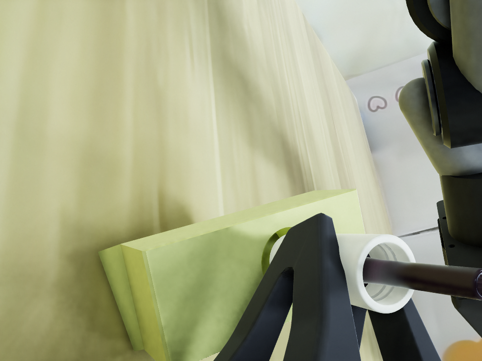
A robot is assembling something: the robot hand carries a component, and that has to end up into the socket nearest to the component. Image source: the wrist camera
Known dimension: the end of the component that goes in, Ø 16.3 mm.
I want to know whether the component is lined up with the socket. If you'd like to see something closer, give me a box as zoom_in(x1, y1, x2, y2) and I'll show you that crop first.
zoom_in(160, 70, 450, 360)
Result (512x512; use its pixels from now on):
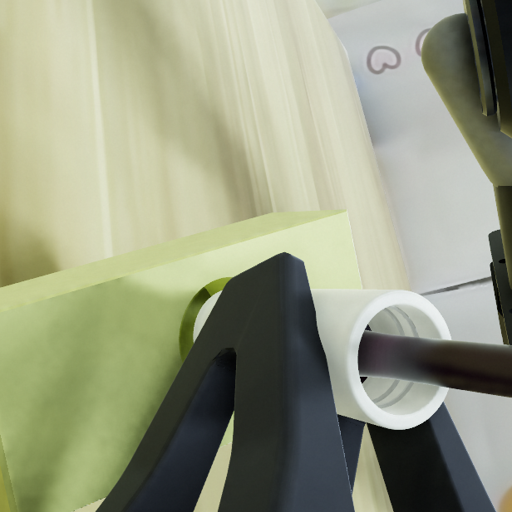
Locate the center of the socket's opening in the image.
(230, 337)
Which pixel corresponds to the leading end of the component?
(233, 334)
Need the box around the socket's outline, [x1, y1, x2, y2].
[179, 277, 278, 397]
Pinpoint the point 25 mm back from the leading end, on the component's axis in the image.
(324, 348)
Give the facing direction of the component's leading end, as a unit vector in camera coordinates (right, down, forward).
[-0.40, 0.09, 0.91]
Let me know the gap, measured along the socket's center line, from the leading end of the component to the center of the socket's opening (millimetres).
1
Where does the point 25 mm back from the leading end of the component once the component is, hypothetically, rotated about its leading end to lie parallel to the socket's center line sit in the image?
(335, 353)
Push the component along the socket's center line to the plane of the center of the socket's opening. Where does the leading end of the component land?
(230, 334)
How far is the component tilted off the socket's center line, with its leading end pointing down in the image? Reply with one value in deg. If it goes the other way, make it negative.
1
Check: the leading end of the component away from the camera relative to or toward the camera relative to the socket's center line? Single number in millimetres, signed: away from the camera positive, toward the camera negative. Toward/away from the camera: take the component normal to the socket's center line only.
0
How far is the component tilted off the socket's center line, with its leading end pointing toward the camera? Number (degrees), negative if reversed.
-5
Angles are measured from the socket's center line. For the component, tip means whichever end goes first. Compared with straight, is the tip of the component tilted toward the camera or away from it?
The tip is tilted 5° away from the camera.
